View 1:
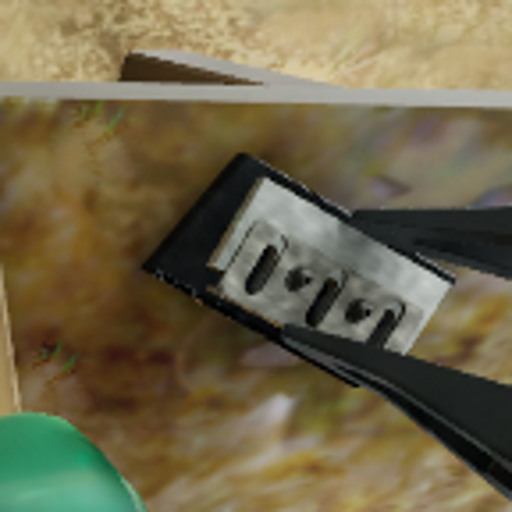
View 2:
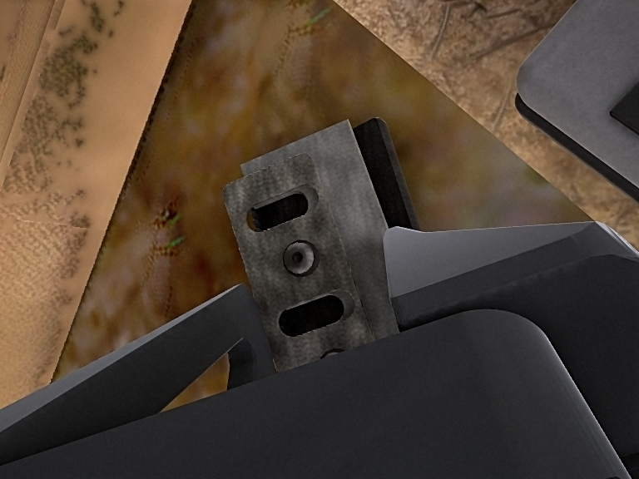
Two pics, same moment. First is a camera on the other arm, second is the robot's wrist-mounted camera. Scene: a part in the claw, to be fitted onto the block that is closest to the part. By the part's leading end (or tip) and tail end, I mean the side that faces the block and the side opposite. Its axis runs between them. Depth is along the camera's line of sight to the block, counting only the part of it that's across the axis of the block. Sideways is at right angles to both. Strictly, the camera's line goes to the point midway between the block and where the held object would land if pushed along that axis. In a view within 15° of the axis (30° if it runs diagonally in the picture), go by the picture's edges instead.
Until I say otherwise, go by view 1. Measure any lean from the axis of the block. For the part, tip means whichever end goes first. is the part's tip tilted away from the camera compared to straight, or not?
no
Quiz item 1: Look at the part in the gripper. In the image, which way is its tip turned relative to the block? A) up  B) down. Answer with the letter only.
B
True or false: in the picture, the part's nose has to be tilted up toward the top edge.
True
